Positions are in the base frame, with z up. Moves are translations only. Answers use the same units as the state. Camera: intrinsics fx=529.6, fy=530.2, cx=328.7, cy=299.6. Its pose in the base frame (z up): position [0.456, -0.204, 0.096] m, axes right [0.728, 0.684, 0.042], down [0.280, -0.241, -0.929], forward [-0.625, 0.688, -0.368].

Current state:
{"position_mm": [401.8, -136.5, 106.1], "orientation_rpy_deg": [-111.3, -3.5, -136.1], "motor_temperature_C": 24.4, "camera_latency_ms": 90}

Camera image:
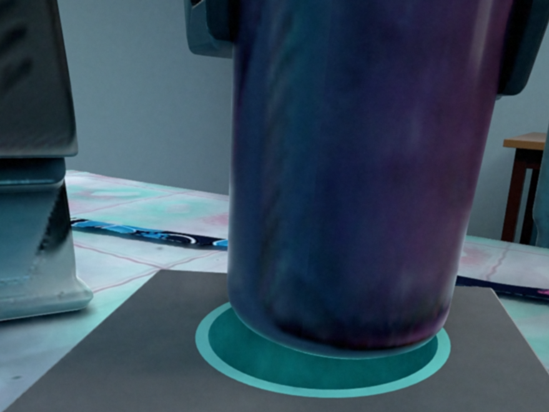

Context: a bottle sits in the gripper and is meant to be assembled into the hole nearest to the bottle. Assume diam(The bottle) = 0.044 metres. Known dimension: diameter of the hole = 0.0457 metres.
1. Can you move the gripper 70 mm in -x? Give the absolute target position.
[331.8, -136.5, 106.1]
